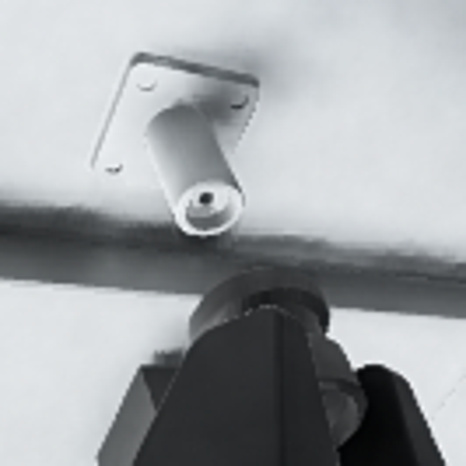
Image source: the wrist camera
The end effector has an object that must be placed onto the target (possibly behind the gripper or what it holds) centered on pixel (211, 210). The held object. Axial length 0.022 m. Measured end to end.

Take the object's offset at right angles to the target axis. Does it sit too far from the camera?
No.

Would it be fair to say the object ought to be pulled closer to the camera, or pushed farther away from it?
pushed
